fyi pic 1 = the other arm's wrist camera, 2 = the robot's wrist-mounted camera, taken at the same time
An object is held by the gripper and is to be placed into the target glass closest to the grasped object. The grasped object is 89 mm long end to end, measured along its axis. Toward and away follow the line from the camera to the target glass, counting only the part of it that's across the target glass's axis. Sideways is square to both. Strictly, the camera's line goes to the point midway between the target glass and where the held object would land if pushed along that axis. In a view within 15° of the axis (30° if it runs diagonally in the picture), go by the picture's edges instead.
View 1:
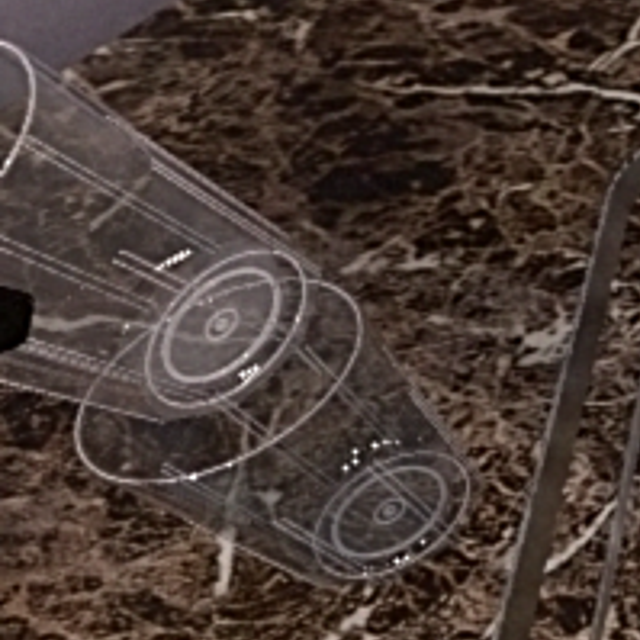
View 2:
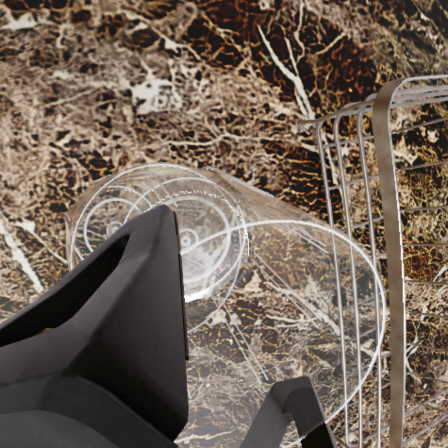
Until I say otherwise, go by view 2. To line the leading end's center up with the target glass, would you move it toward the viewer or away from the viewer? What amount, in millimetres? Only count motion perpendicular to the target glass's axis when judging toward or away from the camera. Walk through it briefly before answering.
View 2: leading end at (184, 239), target glass at (160, 255)
View 1: leading end at (227, 326), target glass at (222, 373)
Let g be the gap along the axis, d the offset away from view 2's camera, and s the offset downward in view 2
s ≈ -10.9 mm
In view 2 it looks 5.6 mm out along the axis: 0.37 g + 0.93 d + 0.06 s = 5.6
In view 1 it looks 10.4 mm out along the axis: 0.82 g - 0.57 d - 0.03 s = 10.4
Solving: g = 13.3 mm, d = 1.4 mm
Answer: 1.4 mm toward

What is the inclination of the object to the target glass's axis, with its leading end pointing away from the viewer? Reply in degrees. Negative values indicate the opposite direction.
1

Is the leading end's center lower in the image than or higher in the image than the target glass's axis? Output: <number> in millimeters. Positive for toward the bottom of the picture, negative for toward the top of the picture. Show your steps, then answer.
Leading end at (184, 239), target glass at (160, 255)
Gap along the axis ≈ 13.3 mm
Pushed straight in, it lands at (173, 235)
Its miss has a component of 24.0 px toward the top of the picture
Scale that way ≈ 2.2 px/mm
Offset = 24.0 / 2.2 = 10.9 mm
Answer: -10.9

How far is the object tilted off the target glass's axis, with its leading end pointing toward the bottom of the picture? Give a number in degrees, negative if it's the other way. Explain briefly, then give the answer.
Leading end at (184, 239)
50 mm back along its center line: (218, 295)
If it were straight, that would be at (239, 261)
The difference has a component of 39.3 px toward the bottom of the picture
At about 2.96 px/mm, that's 39.3 / 2.96 = 13.3 mm
Its rear end leans asin(13.3 / 50) = 15° that way, so its leading end points toward the top of the picture
Answer: -15
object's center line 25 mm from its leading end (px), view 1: (146, 290)
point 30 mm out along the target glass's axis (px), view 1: (149, 314)
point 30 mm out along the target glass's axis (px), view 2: (185, 268)
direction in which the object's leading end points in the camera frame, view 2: [-0.18, -0.43, 0.88]
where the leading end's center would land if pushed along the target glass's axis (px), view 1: (257, 352)
